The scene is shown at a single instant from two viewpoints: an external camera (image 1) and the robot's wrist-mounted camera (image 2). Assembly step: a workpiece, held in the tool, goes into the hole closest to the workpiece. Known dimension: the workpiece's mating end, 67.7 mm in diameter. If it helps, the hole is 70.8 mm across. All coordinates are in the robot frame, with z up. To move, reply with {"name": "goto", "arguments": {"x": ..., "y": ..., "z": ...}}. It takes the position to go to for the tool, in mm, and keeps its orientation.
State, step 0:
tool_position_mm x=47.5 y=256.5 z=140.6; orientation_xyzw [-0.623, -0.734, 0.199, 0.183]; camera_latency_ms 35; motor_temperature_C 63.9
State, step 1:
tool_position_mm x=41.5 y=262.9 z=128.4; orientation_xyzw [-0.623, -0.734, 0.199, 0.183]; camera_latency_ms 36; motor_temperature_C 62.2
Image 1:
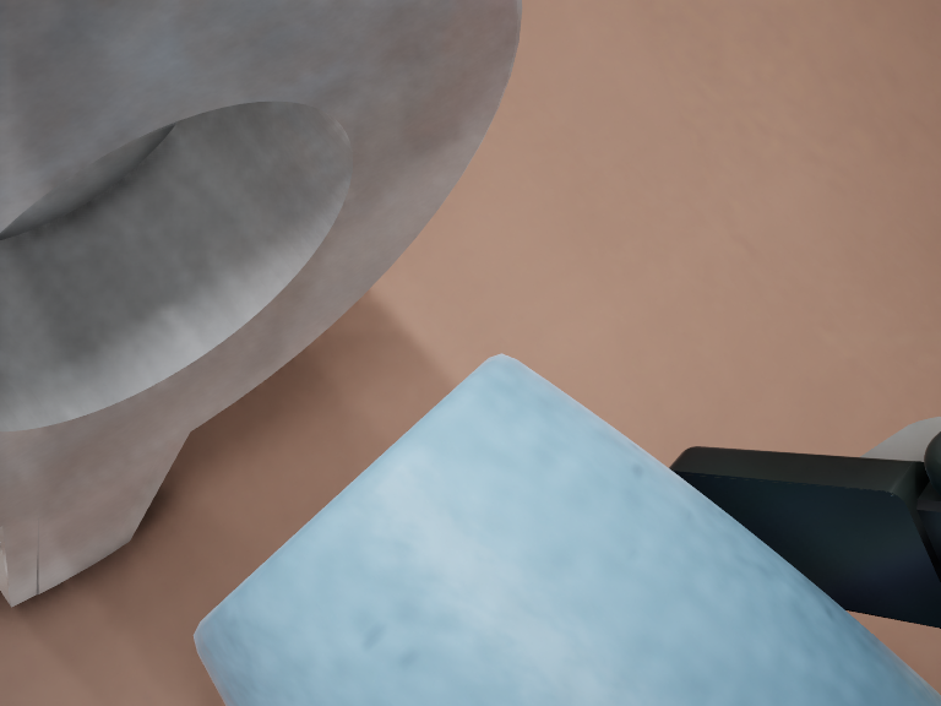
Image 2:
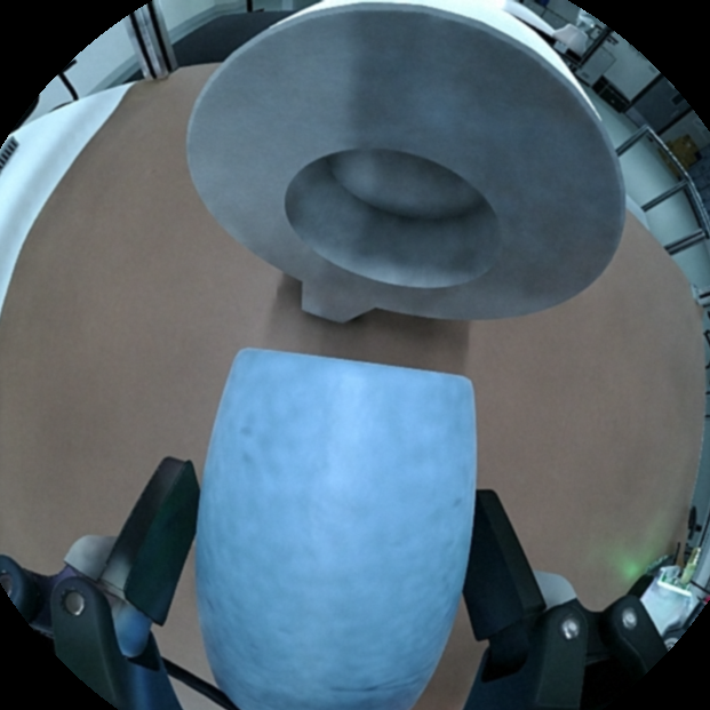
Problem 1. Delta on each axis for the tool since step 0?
x=-6.0 y=6.4 z=-12.2

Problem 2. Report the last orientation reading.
[-0.623, -0.734, 0.199, 0.183]
